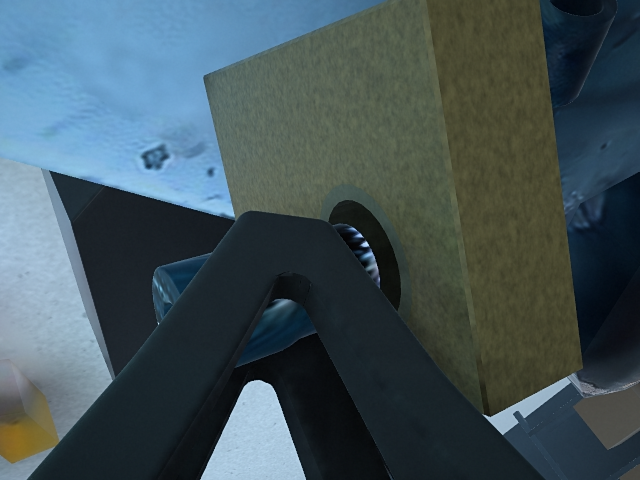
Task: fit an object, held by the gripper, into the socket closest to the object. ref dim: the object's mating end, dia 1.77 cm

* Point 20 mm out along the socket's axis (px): [258, 298]
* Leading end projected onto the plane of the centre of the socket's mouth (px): [361, 265]
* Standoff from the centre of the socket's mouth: 2.0 mm
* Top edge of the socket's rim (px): [339, 201]
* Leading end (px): [352, 268]
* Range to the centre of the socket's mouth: 11.2 cm

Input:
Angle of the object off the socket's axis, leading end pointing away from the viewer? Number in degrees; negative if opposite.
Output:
3

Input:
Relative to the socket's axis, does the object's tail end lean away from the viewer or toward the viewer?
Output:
Toward
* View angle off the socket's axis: 61°

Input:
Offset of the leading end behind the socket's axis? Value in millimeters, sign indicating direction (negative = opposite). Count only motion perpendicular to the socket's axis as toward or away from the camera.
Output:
0.2
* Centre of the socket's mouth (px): [361, 263]
